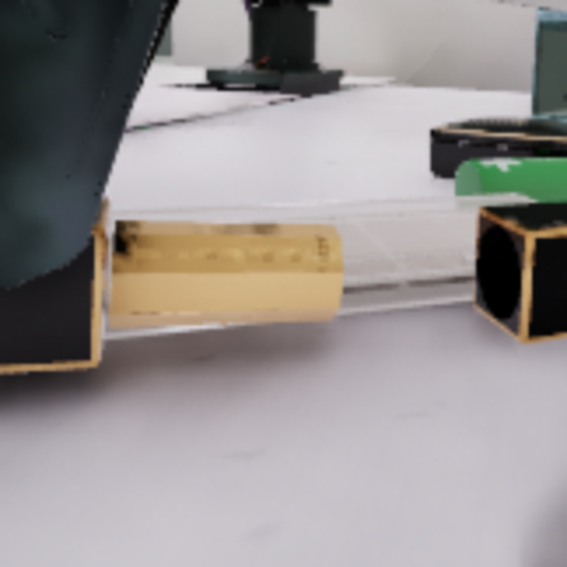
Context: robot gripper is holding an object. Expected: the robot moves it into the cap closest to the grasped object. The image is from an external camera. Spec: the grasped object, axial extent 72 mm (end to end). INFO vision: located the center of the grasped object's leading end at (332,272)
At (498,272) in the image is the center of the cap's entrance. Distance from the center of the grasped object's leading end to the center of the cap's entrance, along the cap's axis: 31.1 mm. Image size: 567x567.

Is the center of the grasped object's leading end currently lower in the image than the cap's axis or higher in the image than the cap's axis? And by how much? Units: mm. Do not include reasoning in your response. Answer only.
higher, 3.1 mm
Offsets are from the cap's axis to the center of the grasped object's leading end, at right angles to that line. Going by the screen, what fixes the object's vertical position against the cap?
Bring it lower
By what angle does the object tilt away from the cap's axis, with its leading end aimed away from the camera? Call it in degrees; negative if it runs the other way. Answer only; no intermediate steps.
-1
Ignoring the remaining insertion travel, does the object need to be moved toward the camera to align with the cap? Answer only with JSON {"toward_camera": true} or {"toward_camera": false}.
{"toward_camera": true}
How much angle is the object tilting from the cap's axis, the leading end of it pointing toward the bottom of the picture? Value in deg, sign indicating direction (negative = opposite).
5
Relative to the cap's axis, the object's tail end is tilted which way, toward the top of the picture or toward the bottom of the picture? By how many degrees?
up, 5°
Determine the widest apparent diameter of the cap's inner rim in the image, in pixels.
96 px
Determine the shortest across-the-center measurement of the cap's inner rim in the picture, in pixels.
43 px
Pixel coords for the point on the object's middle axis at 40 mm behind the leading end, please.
(80,274)
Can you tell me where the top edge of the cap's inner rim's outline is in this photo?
(493,224)
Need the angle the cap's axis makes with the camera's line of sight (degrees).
63°
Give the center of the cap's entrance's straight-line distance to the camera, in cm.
14.6 cm
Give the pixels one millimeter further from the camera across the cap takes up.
2.3
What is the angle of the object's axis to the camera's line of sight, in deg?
77°
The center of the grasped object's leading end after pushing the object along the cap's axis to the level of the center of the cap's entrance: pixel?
(485,258)
